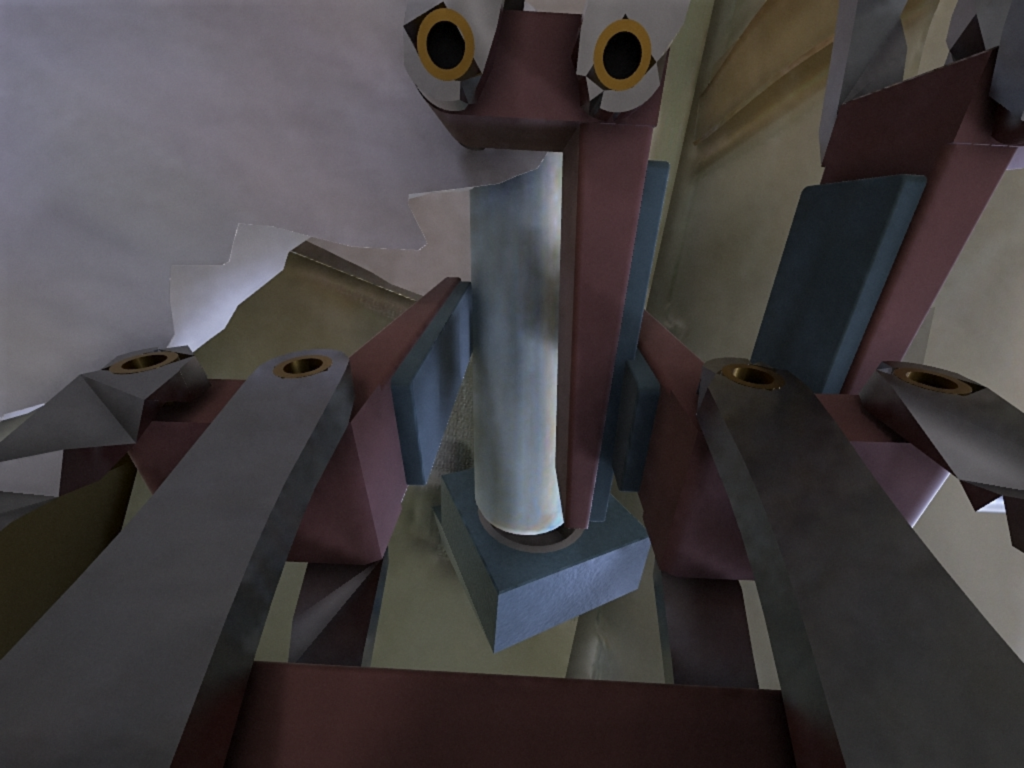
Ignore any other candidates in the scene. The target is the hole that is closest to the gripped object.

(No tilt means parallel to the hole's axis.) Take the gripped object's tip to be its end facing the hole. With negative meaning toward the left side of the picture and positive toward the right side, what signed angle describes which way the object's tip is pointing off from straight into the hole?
+4°
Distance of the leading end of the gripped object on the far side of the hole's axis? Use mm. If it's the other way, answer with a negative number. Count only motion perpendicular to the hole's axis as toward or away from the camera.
-10
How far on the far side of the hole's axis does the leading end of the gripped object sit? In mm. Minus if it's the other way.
-10
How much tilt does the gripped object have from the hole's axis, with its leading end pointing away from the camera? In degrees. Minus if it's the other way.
-1
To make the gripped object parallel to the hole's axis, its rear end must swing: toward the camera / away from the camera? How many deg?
1° toward
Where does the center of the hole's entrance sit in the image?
(532, 509)
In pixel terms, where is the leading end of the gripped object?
(525, 500)
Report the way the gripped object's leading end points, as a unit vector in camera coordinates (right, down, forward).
[0.01, 0.92, 0.39]
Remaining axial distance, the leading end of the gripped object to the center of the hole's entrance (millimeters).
12 mm
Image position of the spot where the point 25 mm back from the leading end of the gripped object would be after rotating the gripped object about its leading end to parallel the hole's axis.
(532, 441)
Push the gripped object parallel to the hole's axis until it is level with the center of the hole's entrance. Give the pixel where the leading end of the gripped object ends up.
(523, 526)
